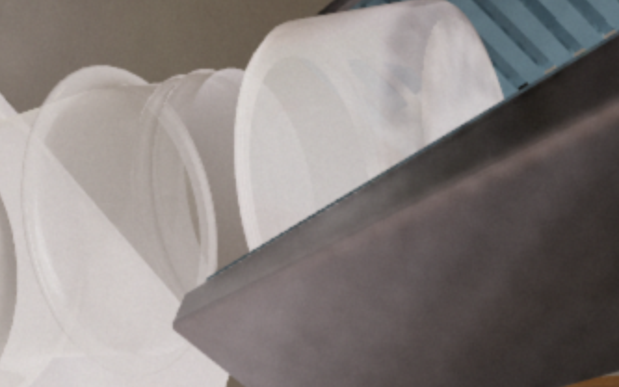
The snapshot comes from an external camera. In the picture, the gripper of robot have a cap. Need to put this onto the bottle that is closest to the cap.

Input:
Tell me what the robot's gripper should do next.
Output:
Shift the cap 1.0 mm up in the image and 3.6 mm towards the camera. Then guide it straight on.
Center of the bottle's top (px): [235, 198]
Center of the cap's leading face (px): [318, 191]
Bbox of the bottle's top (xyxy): [158, 68, 298, 329]
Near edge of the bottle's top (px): [161, 211]
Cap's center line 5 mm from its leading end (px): [355, 185]
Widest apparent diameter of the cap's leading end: 345 px
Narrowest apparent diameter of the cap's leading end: 148 px
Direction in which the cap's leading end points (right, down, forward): [-0.84, 0.15, 0.52]
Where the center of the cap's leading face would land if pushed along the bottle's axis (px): [251, 203]
